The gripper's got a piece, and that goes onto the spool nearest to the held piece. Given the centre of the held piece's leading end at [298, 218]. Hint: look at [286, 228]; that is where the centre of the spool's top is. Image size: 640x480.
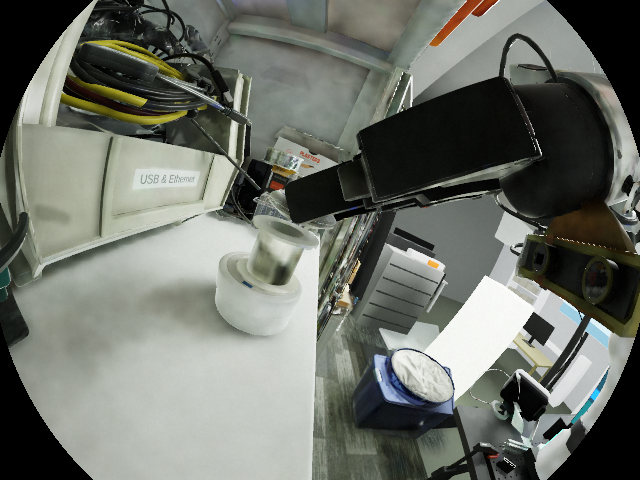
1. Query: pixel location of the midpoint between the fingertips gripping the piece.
[305, 207]
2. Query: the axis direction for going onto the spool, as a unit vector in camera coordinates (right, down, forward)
[-0.38, 0.90, 0.23]
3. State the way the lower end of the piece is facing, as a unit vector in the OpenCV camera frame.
[-0.43, 0.86, 0.27]
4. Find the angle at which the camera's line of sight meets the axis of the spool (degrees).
76.2 degrees
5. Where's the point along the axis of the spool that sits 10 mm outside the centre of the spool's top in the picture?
[292, 213]
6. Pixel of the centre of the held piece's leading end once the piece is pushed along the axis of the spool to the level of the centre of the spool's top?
[294, 229]
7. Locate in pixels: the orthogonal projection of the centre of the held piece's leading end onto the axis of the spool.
[290, 216]
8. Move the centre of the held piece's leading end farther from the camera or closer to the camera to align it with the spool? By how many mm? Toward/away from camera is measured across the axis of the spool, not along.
Can't tell exactly from this view: probably between 13 mm closer and 2 mm closer. A closer look or another angle would help.
